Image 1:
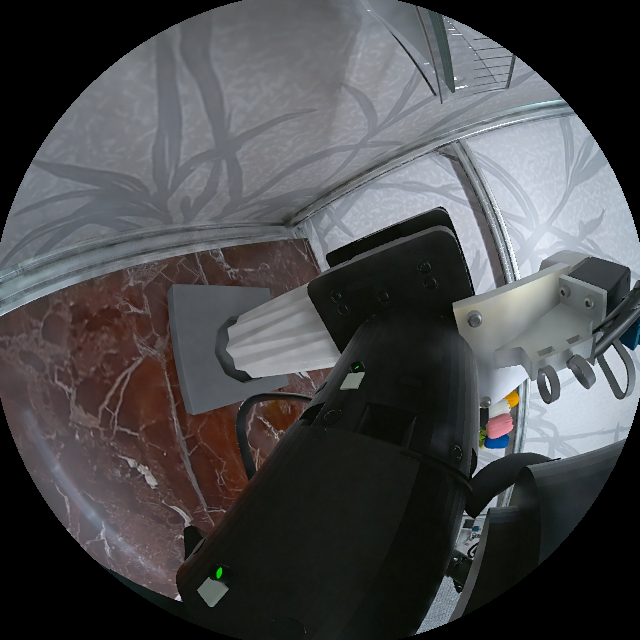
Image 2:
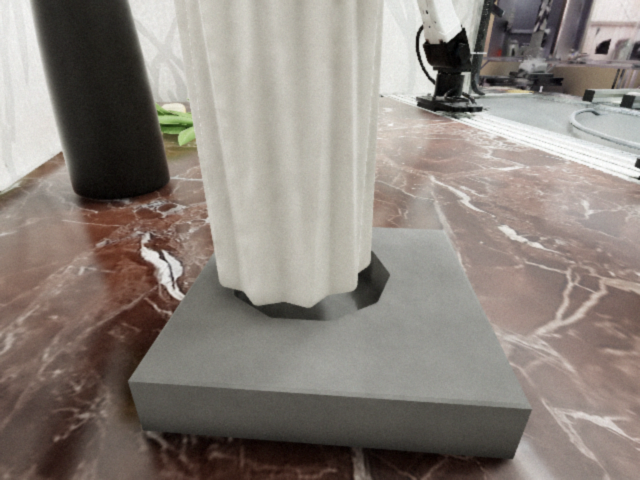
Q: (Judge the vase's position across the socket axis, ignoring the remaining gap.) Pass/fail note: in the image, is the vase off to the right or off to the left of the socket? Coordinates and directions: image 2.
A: Off to the left
